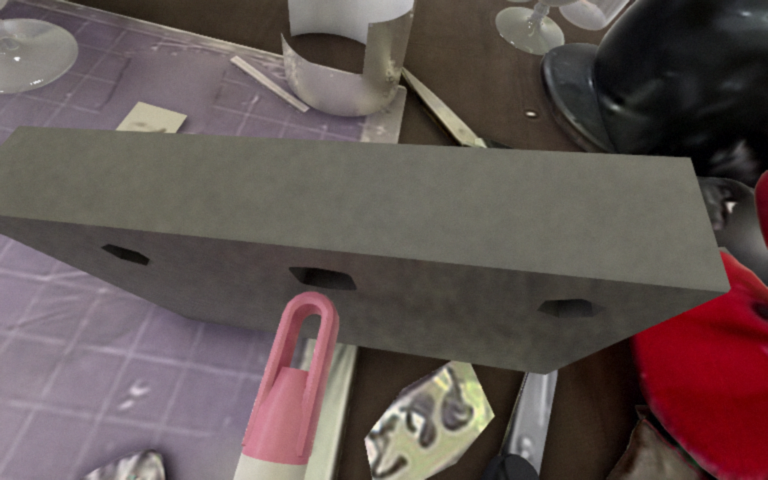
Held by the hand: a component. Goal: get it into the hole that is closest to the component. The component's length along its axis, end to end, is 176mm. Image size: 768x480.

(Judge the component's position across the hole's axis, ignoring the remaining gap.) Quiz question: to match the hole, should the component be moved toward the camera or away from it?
Toward it
